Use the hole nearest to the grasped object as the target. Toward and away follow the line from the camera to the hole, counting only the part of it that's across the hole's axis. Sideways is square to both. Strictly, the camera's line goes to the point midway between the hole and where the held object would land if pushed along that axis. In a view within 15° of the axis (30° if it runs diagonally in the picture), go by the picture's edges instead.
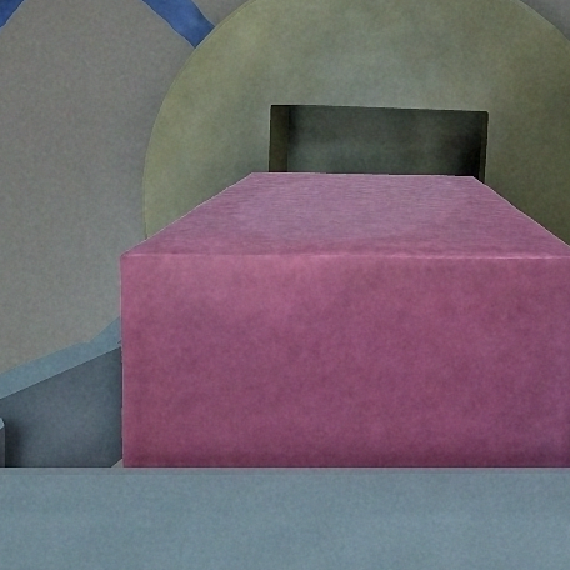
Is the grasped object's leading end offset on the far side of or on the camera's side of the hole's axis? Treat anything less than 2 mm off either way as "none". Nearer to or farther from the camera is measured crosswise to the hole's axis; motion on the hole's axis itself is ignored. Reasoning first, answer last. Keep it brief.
Leading end at (359, 282), hole at (371, 216)
Gap along the axis ≈ 7.2 mm
Pushed straight in, it lands at (364, 272)
Its miss has a component of 51.6 px away from the camera
Scale that way ≈ 3.42 px/mm
Offset = 51.6 / 3.42 = 15.1 mm
Final answer: far side
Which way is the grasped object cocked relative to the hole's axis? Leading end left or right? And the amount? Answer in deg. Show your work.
Leading end at (359, 282)
50 mm back along its center line: (352, 430)
If it were straight, that would be at (296, 427)
The difference has a component of 52.0 px right
At about 6.92 px/mm, that's 52.0 / 6.92 = 7.5 mm
Its back end leans asin(7.5 / 50) = 9° that way, so its leading end points left
Final answer: left, 9 deg
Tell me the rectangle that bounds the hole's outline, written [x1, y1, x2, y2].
[264, 103, 488, 335]
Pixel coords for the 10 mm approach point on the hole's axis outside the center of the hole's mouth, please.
(365, 227)
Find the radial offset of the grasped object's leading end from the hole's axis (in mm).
16.0 mm
